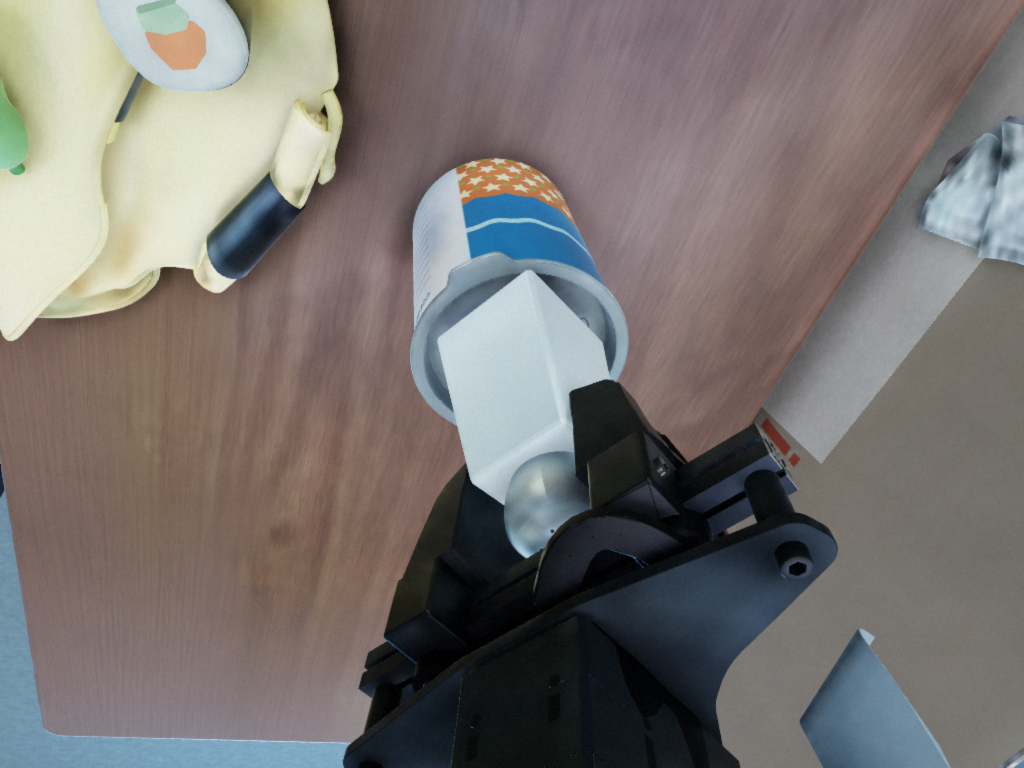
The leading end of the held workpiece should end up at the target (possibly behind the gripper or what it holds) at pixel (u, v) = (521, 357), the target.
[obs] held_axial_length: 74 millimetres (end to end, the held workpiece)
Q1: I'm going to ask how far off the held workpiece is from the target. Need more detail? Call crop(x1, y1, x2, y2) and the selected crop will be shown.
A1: crop(260, 80, 770, 590)
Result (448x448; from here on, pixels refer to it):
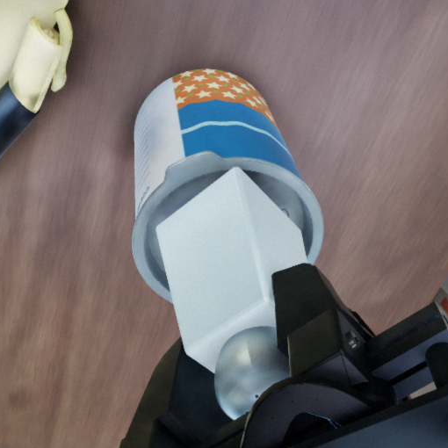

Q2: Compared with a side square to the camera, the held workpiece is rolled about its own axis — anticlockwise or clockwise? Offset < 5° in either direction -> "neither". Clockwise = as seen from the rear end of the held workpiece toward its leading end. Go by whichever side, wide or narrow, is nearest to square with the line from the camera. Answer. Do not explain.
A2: anticlockwise

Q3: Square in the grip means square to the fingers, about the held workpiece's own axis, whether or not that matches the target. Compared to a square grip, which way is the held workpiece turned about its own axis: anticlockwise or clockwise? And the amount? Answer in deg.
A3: 0°

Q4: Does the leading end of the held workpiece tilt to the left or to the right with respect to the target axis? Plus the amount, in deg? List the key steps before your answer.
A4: Leading end at (229, 228)
50 mm back along its center line: (253, 338)
If it were straight, that would be at (252, 335)
The difference has a component of 0.9 px to the right
At about 3.66 px/mm, that's 0.9 / 3.66 = 0.2 mm
Its rear end leans asin(0.2 / 50) = 0° that way
So: 0°

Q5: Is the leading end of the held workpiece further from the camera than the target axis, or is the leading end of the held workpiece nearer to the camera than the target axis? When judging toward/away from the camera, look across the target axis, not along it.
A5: nearer

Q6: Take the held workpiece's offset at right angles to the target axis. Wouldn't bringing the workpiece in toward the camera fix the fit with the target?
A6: No

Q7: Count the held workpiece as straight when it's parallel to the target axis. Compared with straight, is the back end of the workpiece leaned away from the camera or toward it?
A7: Away from the camera

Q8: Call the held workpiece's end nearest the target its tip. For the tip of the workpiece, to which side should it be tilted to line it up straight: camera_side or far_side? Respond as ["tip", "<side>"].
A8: ["tip", "far_side"]

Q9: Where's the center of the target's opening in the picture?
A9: (229, 244)

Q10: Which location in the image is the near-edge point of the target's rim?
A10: (214, 172)

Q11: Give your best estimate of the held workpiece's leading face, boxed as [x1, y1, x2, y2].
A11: [153, 162, 302, 284]

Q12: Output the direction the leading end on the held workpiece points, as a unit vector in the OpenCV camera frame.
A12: [-0.12, -0.65, 0.75]

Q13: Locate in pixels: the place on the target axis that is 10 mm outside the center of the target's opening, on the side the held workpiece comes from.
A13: (233, 262)

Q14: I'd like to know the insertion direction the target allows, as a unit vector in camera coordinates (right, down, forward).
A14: [-0.11, -0.63, 0.77]

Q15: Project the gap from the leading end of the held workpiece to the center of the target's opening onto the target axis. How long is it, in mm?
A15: 2.3 mm

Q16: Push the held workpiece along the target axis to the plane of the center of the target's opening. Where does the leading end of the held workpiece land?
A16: (228, 224)

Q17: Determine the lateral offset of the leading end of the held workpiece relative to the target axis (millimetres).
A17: 8.4
